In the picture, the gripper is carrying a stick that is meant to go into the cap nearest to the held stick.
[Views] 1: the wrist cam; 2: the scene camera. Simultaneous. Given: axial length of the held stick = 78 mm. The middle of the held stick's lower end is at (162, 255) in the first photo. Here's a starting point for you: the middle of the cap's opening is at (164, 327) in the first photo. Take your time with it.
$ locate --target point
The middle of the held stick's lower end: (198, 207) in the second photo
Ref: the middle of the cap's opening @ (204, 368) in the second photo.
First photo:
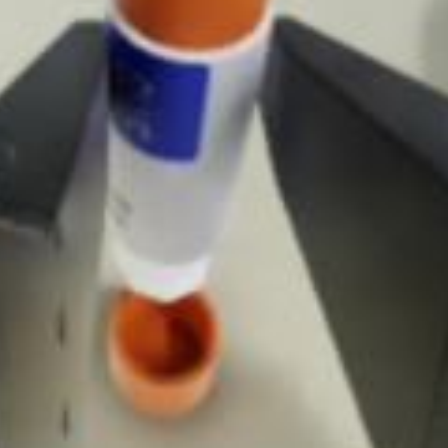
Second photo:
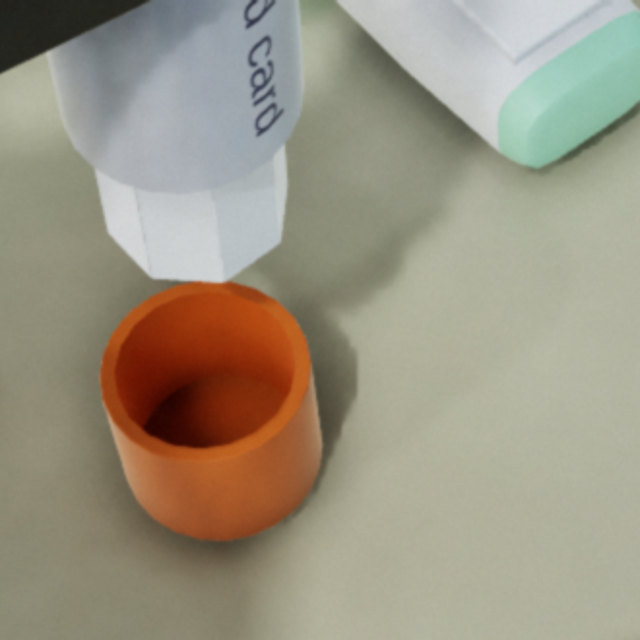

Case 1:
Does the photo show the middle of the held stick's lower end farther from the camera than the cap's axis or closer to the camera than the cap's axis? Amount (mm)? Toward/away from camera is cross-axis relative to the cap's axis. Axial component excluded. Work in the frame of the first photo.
farther, 2.5 mm

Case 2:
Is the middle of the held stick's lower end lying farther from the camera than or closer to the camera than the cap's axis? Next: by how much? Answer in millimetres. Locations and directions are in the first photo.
farther, 2.5 mm

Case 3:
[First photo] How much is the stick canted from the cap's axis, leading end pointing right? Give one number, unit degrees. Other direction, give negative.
-1

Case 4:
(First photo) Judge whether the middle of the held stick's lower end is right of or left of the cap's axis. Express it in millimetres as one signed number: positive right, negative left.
-1.5

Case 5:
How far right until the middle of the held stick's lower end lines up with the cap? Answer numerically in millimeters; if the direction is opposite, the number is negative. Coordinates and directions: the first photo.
1.5

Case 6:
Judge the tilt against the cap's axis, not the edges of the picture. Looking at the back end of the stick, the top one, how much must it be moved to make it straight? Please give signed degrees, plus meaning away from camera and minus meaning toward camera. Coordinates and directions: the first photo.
-2°

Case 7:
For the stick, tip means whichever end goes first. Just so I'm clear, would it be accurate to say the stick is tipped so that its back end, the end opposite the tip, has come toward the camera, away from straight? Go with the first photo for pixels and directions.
No
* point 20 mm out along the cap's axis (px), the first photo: (168, 283)
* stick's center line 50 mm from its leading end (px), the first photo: (181, 73)
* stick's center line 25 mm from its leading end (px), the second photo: (172, 29)
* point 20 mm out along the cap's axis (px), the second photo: (179, 258)
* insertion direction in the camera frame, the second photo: [0.07, 0.47, 0.88]
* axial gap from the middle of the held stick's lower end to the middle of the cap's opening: 25.4 mm
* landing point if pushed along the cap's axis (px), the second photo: (227, 352)
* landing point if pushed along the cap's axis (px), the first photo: (157, 313)

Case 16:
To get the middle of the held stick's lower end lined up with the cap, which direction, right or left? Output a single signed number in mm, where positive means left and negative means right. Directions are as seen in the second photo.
2.6

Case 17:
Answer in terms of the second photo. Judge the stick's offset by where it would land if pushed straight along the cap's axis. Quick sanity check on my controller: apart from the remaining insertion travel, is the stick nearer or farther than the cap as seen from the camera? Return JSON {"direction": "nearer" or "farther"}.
{"direction": "farther"}

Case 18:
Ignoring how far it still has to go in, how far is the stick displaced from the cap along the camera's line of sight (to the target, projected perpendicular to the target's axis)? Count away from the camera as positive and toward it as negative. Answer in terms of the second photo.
+1.3 mm
